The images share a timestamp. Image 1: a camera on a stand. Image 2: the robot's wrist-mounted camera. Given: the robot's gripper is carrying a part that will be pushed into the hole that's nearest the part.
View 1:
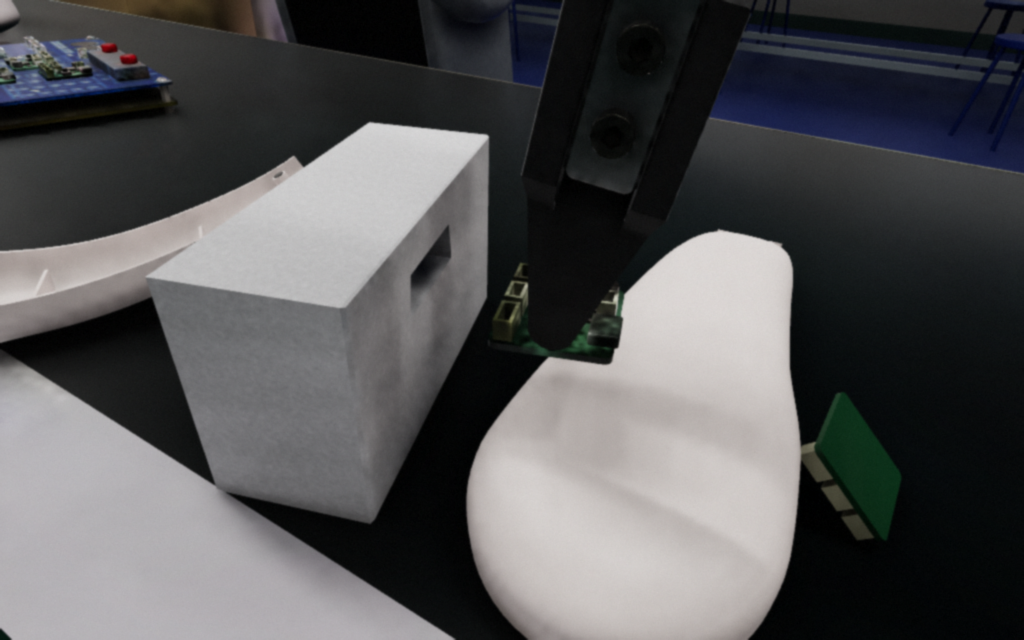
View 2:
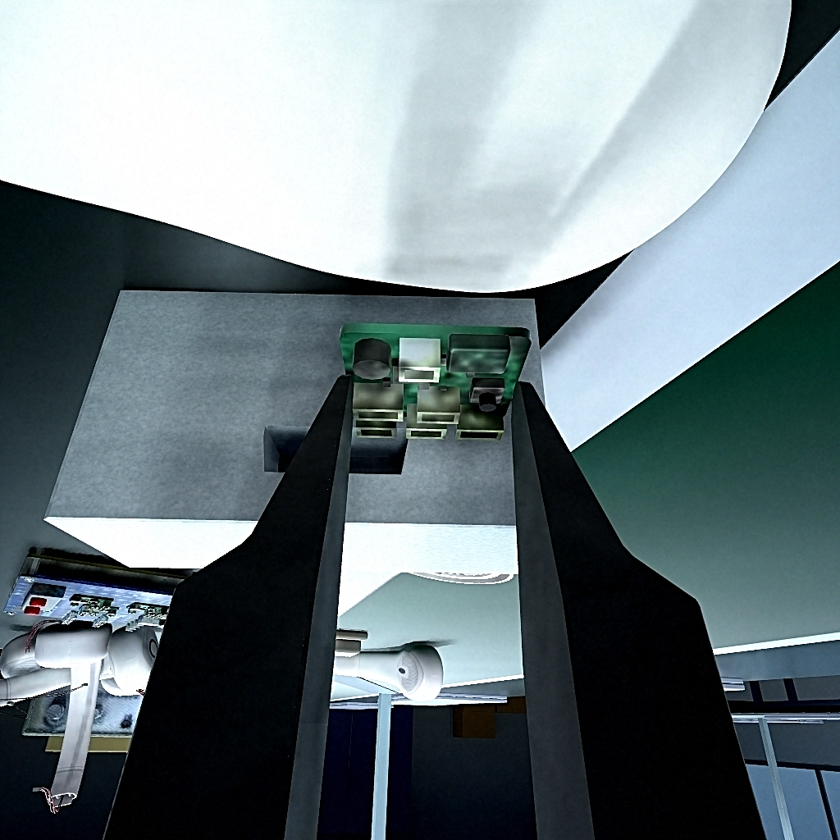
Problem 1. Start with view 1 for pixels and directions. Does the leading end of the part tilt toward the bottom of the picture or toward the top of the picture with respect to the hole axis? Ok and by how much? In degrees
down, 1°
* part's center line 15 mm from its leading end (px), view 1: [578, 310]
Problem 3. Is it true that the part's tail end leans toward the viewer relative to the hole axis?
yes
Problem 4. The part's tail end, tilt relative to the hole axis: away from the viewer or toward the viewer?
toward
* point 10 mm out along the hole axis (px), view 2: [328, 425]
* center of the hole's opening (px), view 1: [431, 267]
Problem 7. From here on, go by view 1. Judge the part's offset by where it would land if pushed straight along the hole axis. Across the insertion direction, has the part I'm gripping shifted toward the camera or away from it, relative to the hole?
It has shifted toward the camera.
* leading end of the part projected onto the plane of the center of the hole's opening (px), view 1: [402, 285]
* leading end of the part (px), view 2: [428, 425]
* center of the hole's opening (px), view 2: [334, 449]
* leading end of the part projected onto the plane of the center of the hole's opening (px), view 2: [425, 475]
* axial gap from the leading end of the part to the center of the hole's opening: 20.9 mm
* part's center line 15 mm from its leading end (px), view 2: [433, 377]
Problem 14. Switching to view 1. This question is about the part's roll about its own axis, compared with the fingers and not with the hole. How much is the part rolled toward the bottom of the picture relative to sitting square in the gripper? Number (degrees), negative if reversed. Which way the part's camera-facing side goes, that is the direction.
1
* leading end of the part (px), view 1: [502, 301]
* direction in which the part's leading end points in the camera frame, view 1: [-0.97, -0.13, 0.20]
